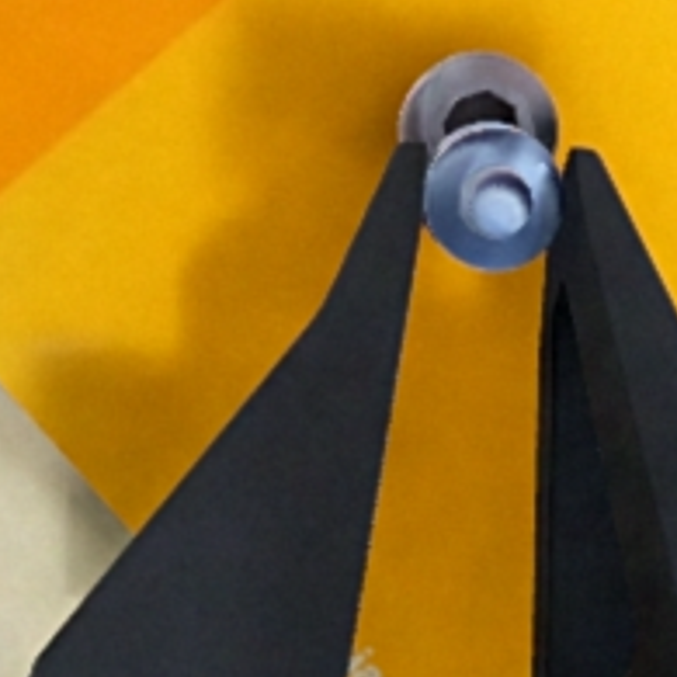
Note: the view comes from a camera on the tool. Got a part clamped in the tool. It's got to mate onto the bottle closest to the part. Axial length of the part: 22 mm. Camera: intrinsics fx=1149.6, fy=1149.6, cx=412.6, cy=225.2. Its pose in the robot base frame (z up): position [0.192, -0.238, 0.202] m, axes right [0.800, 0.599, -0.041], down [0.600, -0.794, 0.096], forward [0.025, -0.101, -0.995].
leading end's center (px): (489, 194)
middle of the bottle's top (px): (482, 130)
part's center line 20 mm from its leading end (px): (501, 205)
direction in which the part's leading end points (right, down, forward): [0.01, -0.08, 1.00]
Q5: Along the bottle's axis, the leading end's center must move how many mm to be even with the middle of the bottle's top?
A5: Can't tell exactly from nearly end-on: roughly 0 to 10 mm. A side view would settle it.
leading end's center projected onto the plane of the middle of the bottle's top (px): (489, 193)
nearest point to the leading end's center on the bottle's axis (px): (482, 130)
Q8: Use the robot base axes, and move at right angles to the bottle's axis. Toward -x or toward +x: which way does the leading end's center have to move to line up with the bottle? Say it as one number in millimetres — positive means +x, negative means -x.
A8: -5.3
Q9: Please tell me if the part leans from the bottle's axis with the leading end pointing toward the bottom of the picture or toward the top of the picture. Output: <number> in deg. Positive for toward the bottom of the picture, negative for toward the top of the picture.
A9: 1.0
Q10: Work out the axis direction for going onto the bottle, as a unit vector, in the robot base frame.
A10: [0.00, 0.00, -1.00]
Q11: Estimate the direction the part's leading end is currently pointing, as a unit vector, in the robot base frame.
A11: [-0.02, -0.03, -1.00]
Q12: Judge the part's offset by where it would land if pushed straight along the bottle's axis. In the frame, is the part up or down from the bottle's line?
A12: It's down from the line in the frame.
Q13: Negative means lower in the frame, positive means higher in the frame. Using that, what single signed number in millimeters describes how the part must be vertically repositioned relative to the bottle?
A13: +7.6 mm
